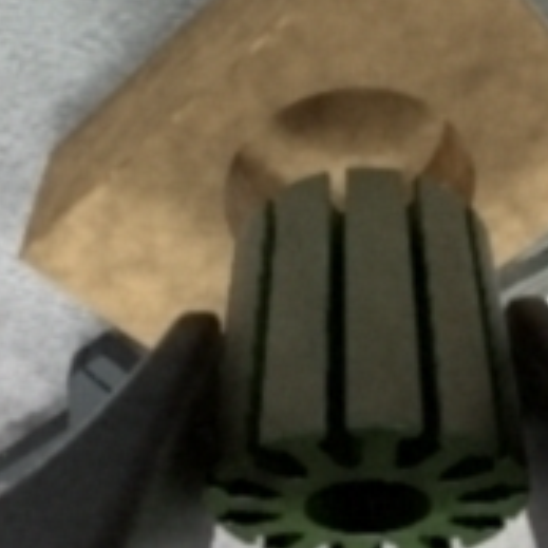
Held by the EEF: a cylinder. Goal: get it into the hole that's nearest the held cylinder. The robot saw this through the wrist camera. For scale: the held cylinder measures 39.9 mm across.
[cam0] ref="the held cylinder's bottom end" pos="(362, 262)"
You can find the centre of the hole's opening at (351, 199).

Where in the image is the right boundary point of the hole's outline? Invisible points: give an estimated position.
(475, 172)
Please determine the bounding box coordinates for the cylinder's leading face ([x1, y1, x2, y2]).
[233, 164, 490, 341]
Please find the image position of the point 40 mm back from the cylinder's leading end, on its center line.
(367, 492)
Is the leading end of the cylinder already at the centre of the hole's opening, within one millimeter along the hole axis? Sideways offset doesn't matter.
no
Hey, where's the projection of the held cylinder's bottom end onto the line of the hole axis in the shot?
(366, 271)
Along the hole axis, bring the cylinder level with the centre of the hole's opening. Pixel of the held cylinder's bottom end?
(348, 190)
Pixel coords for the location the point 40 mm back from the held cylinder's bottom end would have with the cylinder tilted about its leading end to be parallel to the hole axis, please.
(405, 474)
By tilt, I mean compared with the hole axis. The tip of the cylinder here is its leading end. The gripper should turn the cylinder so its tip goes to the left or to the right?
So the tip goes to the left.
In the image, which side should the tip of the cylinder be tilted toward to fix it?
Left
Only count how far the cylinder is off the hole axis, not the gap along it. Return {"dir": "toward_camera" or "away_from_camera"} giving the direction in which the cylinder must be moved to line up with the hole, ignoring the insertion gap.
{"dir": "away_from_camera"}
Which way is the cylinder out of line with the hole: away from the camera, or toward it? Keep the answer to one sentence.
It is out of line toward the camera.
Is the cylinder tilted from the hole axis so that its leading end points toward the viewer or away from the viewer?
toward
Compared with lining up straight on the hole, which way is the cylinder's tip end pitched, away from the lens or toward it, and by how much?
Toward the lens, 4.6°
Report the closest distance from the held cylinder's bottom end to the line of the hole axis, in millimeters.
1.9 mm
